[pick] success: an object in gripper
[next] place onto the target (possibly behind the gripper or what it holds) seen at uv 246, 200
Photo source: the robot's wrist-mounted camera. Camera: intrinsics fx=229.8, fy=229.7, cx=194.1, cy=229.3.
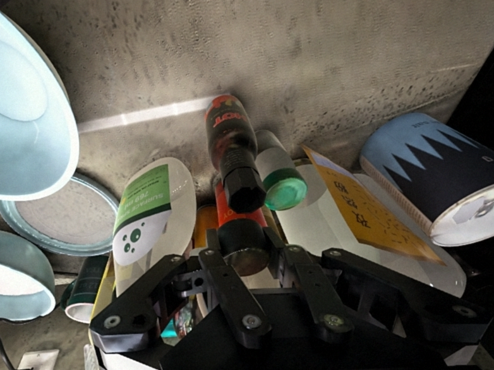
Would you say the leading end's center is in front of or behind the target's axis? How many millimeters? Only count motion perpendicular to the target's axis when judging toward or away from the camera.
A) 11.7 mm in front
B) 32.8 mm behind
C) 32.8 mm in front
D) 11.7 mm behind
D
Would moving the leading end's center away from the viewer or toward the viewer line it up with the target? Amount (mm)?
toward, 11.7 mm
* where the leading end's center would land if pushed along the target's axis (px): (234, 215)
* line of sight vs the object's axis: 50°
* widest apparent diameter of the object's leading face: 48 px
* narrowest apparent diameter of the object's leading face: 30 px
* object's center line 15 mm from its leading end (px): (242, 251)
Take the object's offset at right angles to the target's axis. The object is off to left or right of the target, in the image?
Left
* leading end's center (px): (238, 234)
